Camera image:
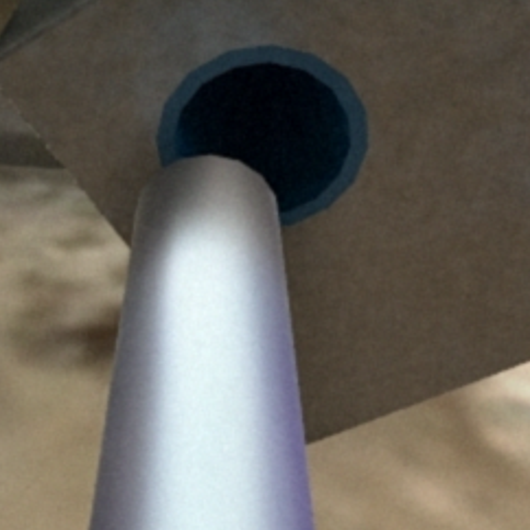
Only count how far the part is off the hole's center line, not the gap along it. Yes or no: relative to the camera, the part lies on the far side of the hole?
No
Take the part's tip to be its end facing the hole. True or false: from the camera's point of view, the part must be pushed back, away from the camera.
True
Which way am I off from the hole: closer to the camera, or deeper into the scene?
Closer to the camera.
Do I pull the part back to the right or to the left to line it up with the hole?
right
